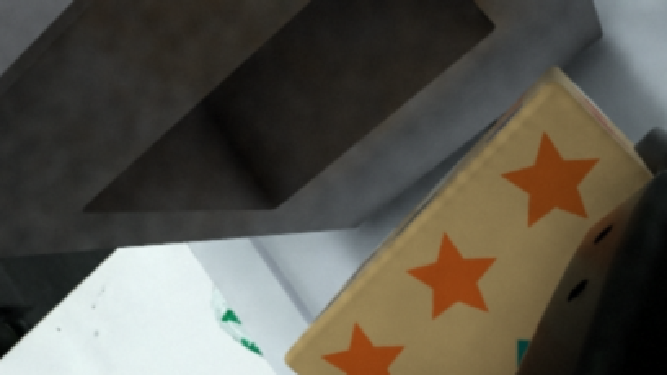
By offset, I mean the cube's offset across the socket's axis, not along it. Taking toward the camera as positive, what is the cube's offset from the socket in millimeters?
-10.1 mm
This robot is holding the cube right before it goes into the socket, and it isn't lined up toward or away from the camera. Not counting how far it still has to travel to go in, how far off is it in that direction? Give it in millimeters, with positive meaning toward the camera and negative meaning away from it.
-10.1 mm
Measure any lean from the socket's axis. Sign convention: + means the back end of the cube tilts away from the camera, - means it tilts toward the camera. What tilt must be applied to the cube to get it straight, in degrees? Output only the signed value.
-11
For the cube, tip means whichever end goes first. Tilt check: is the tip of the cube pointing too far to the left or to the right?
left
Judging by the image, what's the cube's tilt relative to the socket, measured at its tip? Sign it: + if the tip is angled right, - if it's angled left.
-11°
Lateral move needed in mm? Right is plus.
-7.5 mm
